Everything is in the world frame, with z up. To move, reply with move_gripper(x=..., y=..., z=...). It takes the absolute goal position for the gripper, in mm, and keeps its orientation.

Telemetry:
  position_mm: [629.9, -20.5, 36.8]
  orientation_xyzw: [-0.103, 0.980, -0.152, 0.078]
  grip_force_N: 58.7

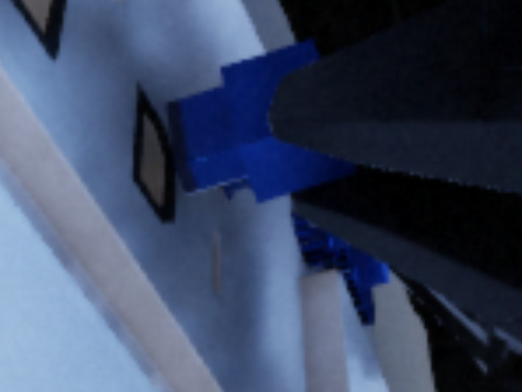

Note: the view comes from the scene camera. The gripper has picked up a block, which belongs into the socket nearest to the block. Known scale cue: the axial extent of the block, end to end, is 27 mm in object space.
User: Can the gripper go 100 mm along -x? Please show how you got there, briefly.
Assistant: Now at [629.9, -20.5, 36.8]
Move by [-100.0, 0.0, 0.0]
x: 629.9 - 100.0 = 529.9
y: -20.5 + 0.0 = -20.5
z: 36.8 + 0.0 = 36.8
Answer: move_gripper(x=529.9, y=-20.5, z=36.8)
